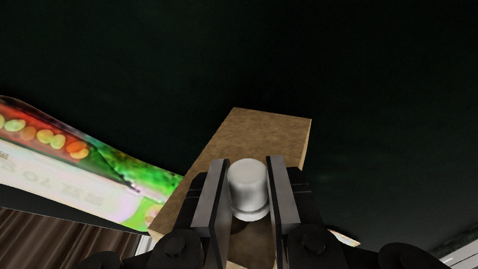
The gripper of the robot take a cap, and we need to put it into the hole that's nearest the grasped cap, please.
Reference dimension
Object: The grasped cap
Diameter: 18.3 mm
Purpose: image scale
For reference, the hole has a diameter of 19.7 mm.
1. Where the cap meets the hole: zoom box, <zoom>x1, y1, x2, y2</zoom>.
<zoom>150, 99, 320, 269</zoom>
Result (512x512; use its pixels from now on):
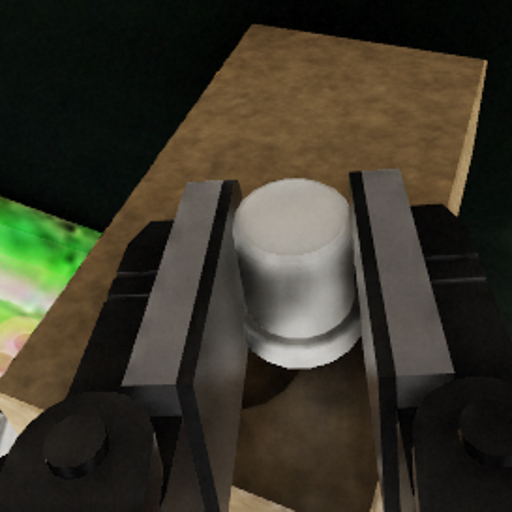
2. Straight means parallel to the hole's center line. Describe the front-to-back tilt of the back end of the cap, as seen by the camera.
Leaning away from the camera
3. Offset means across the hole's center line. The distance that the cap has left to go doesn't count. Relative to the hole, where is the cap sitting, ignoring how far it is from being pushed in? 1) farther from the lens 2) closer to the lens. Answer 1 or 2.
1
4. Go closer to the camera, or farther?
Closer.
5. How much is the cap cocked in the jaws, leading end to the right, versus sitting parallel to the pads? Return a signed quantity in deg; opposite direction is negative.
-1
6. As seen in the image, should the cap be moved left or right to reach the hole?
Left
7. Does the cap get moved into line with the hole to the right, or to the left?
left
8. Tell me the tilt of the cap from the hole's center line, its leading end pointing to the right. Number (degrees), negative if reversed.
0
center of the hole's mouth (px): [237, 341]
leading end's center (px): [301, 312]
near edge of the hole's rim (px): [244, 409]
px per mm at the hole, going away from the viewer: 6.3
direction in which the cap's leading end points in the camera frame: [0.09, 0.81, 0.58]
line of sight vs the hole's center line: 31°
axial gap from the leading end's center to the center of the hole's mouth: 4 mm
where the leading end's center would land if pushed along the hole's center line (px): [302, 326]
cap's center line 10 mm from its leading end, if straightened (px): [297, 269]
